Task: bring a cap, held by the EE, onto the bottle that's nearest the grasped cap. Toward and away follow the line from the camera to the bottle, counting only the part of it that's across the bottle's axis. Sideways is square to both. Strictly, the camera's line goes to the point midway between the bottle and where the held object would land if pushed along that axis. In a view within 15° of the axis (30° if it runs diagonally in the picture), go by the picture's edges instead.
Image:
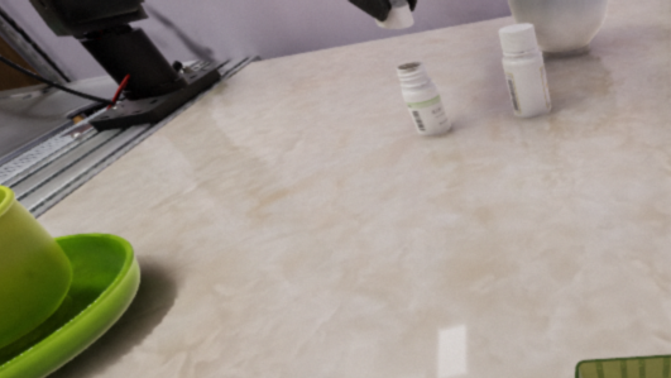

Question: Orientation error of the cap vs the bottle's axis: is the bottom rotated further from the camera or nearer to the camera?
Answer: further

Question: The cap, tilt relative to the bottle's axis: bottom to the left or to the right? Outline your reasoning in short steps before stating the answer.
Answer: Bottom at [395, 23]
10 mm back along its center line: [390, 5]
If it were straight, that would be at [388, 5]
The difference has a component of 1.6 px to the right
At about 1.41 px/mm, that's 1.6 / 1.41 = 1.1 mm
Its upper end leans asin(1.1 / 10) = 6° that way, so its bottom points to the left
Answer: left
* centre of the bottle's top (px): [409, 65]
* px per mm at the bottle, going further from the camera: 0.3
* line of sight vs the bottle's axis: 80°
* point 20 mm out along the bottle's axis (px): [396, 33]
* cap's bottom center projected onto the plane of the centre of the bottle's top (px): [412, 65]
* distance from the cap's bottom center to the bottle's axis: 3.1 mm
